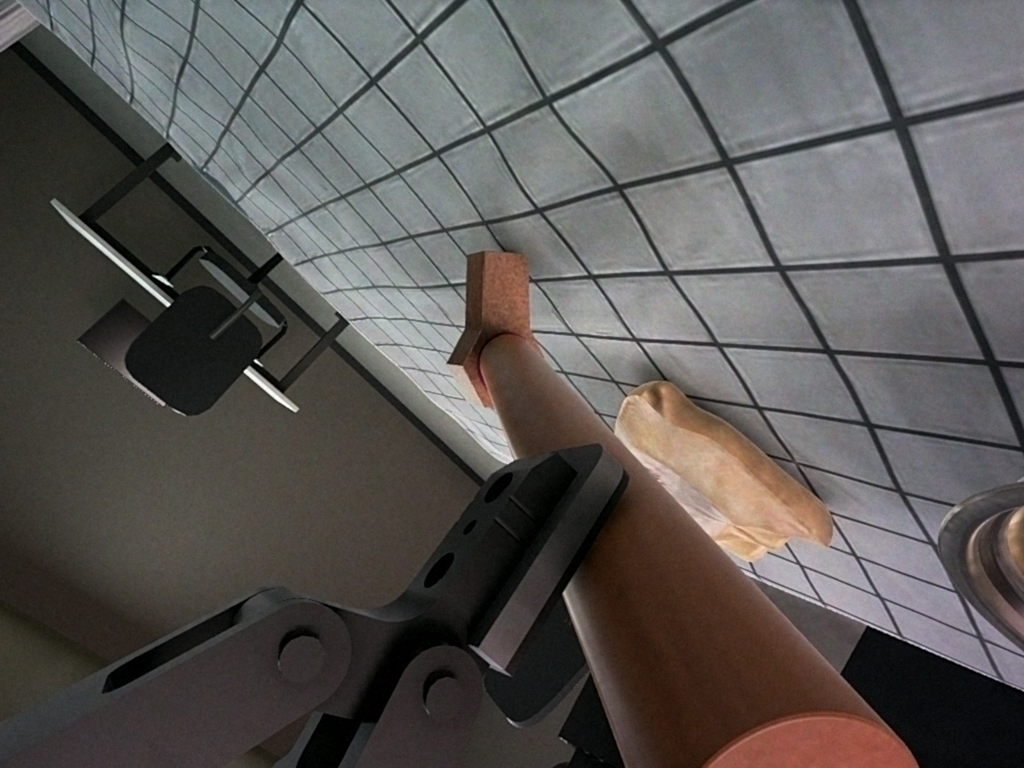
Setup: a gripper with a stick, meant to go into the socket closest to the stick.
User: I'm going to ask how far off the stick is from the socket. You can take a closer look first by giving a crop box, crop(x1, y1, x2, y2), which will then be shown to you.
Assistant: crop(400, 160, 730, 490)
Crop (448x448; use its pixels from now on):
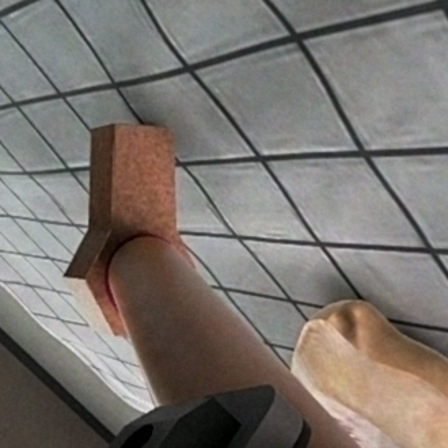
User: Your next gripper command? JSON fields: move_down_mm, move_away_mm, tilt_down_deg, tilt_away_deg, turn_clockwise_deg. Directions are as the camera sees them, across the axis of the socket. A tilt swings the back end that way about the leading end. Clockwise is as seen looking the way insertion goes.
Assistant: {"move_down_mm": 1.1, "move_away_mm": 3.2, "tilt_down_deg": -10, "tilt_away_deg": 21, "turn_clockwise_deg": 0}
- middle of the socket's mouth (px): [145, 278]
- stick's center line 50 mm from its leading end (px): [167, 308]
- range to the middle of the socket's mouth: 29.9 cm
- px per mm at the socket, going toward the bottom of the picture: 2.9
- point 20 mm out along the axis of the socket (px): [174, 281]
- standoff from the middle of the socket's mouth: 7 mm
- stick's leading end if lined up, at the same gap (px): [155, 279]
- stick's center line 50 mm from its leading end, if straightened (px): [230, 283]
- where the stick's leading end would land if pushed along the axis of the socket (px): [137, 274]
